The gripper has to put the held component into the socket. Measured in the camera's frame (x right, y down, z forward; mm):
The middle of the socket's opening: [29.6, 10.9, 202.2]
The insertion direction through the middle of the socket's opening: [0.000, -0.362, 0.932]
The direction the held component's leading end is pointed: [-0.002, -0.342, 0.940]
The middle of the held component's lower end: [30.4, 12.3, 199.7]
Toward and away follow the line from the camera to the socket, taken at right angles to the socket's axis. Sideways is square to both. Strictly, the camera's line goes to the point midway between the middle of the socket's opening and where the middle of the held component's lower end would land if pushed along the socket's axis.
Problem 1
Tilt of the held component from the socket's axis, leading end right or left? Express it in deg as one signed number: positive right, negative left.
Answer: -1
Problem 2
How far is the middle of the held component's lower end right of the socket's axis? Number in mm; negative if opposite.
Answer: +0.6
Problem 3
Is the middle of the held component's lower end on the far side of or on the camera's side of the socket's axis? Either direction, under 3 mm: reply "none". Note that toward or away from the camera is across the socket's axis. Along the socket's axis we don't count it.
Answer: none
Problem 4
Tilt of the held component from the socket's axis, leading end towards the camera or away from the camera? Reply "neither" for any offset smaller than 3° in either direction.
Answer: neither
